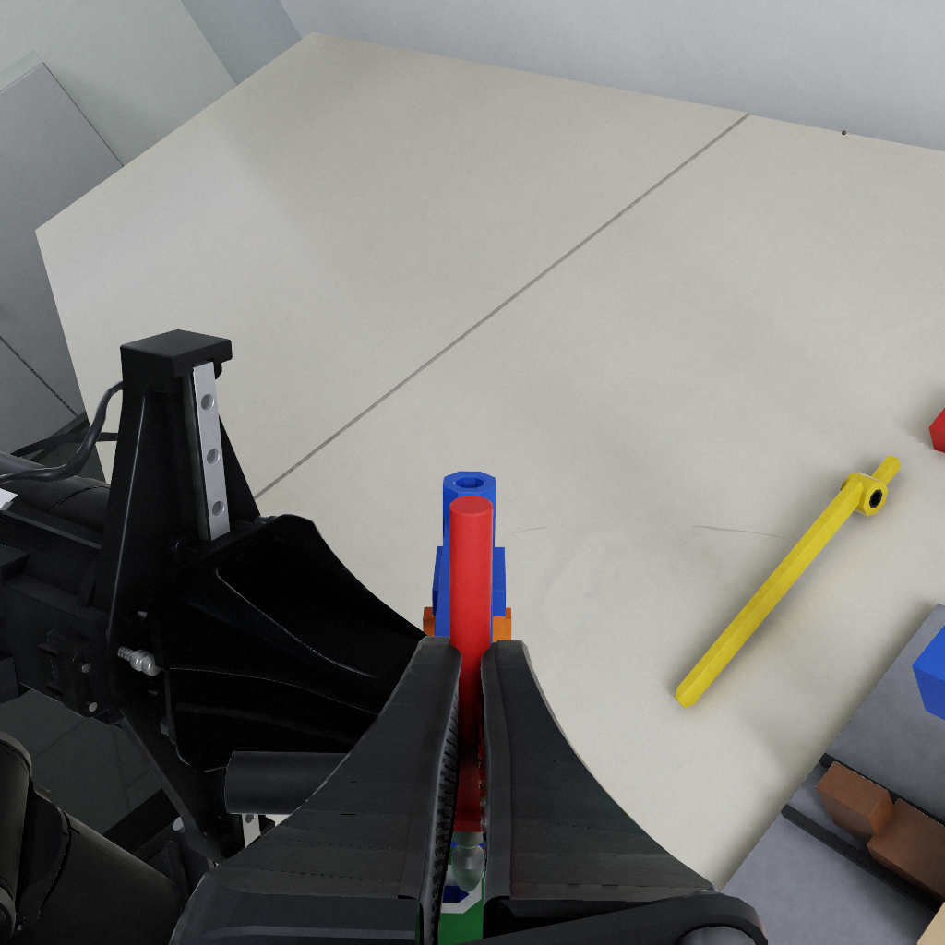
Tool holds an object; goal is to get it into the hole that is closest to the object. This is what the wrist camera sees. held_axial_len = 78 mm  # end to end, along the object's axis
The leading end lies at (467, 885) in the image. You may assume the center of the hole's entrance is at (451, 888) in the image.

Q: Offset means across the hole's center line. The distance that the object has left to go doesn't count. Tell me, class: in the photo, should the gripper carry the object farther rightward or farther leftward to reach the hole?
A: It should carry it farther leftward.
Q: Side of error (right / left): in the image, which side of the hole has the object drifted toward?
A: Right
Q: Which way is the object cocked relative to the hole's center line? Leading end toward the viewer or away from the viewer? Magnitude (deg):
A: 0°
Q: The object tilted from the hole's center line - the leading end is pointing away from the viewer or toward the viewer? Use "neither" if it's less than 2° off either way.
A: neither
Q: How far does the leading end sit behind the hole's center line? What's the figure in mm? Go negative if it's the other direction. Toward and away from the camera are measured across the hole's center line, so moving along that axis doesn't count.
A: -1.7
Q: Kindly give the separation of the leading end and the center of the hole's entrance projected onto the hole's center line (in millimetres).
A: 2.7 mm
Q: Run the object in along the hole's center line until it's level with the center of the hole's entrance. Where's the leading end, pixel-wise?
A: (467, 896)
